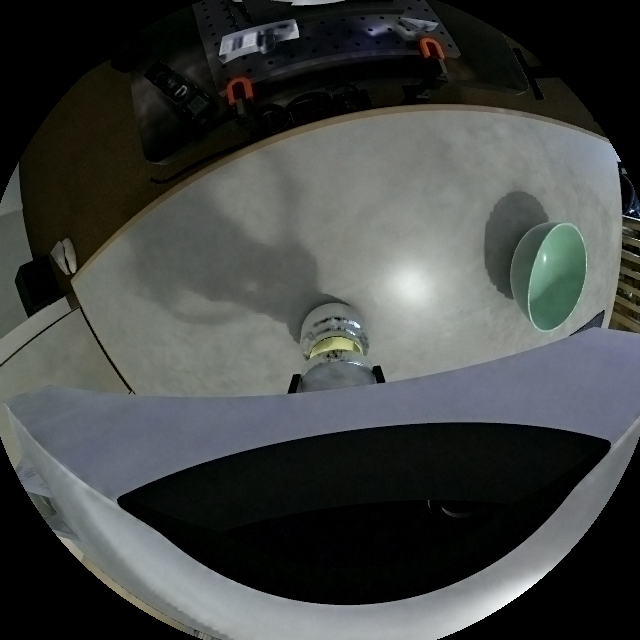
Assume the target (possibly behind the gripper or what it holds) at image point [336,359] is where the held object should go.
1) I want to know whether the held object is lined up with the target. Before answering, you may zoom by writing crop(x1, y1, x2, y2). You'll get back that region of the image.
crop(280, 290, 440, 450)
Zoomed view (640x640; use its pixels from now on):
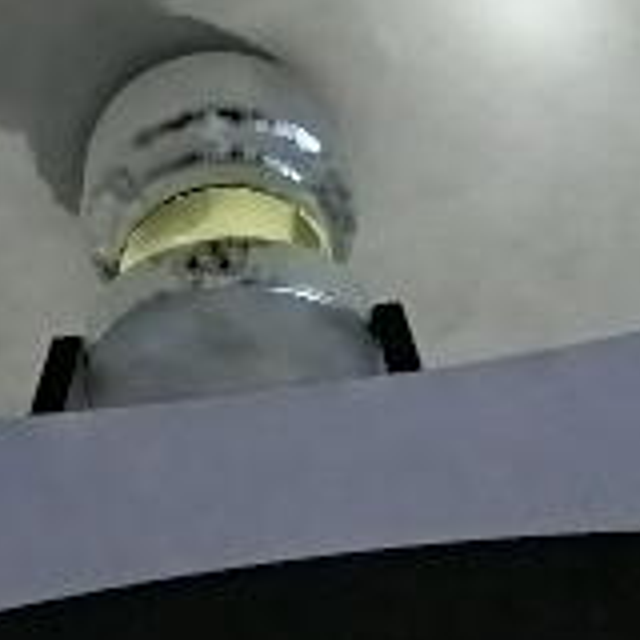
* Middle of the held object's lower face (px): (231, 338)
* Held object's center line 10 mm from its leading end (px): (233, 375)
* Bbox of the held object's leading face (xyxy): [84, 235, 376, 420]
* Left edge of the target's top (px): (115, 288)
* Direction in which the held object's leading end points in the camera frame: [0.01, -0.61, 0.79]
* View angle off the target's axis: 36 degrees
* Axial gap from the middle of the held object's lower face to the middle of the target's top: 41.9 mm
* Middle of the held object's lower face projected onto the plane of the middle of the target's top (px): (222, 234)
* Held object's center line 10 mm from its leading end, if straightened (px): (233, 368)
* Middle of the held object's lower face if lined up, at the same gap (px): (233, 386)

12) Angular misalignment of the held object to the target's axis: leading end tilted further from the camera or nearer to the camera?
Nearer

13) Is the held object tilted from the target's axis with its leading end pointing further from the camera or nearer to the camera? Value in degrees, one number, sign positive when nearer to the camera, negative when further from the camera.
+11

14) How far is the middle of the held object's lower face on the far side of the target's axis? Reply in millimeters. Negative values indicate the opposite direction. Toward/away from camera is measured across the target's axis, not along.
-14.4
